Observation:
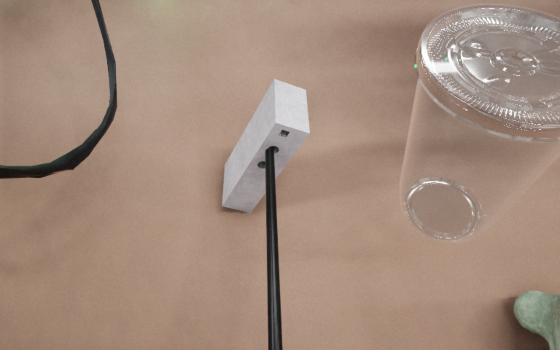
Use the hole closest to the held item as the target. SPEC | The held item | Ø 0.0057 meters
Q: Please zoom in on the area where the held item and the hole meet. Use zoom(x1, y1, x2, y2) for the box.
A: zoom(220, 110, 320, 210)
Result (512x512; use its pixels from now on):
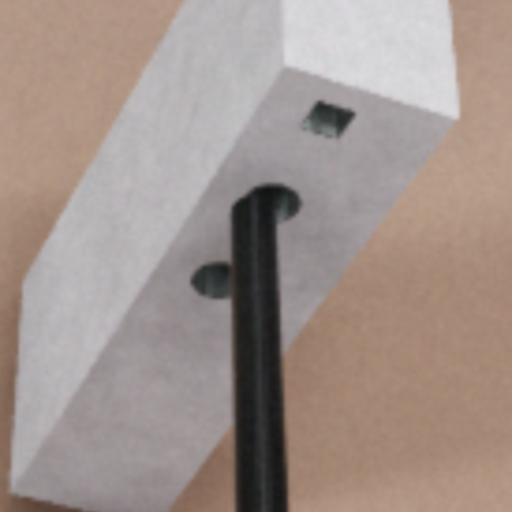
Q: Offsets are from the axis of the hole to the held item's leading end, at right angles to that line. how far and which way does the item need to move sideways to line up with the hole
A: 2.4 mm right
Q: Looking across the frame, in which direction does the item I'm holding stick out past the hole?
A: To the left.
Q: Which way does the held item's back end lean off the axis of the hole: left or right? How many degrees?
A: right, 1°
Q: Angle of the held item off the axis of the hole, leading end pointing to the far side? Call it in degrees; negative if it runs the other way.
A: 13
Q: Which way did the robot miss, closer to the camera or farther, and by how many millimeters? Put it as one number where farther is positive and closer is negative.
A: -2.0 mm
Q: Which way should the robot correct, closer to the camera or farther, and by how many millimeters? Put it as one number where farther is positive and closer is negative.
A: +2.0 mm
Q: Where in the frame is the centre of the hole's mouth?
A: (271,203)
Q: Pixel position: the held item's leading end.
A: (253,214)
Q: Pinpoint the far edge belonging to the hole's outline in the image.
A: (272,221)
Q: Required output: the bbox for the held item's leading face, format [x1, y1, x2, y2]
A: [229, 194, 276, 232]
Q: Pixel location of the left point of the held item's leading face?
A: (229,214)
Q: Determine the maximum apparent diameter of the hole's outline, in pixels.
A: 54 px
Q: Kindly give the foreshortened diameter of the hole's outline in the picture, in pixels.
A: 36 px
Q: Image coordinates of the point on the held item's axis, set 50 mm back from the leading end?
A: (261,483)
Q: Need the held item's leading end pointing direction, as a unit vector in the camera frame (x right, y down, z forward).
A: [-0.04, -0.62, 0.78]
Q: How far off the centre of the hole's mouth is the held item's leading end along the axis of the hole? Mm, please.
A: 3.5 mm
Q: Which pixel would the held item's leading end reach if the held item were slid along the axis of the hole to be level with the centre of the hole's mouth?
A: (252,193)
